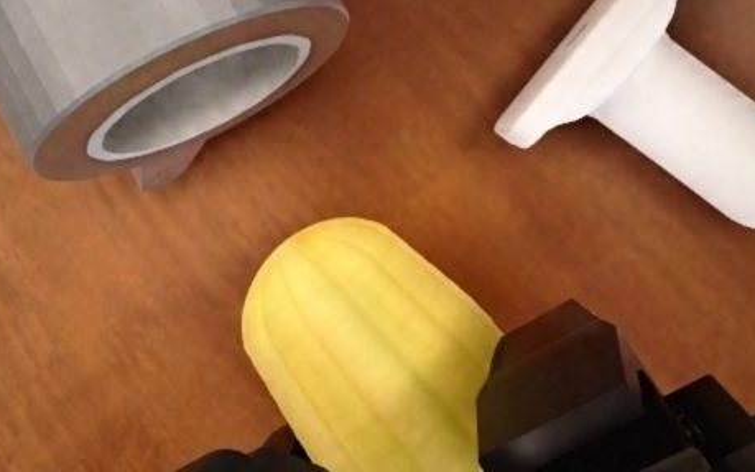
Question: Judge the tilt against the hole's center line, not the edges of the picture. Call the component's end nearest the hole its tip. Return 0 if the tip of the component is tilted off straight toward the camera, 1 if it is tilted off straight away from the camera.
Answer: 0

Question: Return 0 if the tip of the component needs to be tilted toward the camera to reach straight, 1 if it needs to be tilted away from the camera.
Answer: 1

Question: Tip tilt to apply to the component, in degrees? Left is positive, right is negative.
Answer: -10°

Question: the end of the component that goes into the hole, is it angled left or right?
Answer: left

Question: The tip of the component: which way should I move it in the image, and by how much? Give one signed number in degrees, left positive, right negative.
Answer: -10°
